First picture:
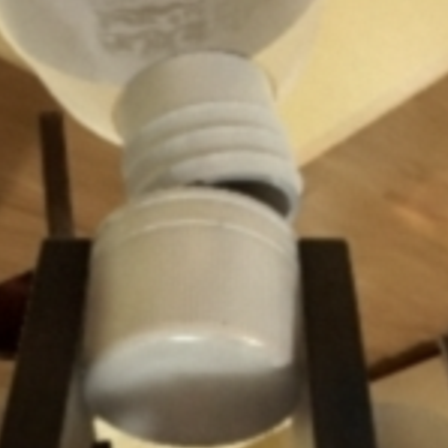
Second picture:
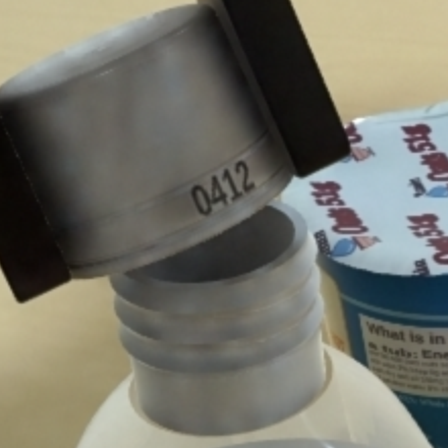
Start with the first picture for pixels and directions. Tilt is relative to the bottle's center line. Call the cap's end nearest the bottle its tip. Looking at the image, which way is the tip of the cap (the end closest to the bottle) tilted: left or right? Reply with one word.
right

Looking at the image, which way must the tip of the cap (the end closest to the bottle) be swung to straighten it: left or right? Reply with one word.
left

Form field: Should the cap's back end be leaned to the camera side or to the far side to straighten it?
The back end should be leaned 17° to the far side.

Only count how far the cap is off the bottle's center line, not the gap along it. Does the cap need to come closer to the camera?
Yes.

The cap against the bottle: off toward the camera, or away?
away

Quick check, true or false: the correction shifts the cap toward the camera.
True

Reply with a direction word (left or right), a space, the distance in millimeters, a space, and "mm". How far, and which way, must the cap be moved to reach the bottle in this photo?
right 4.8 mm
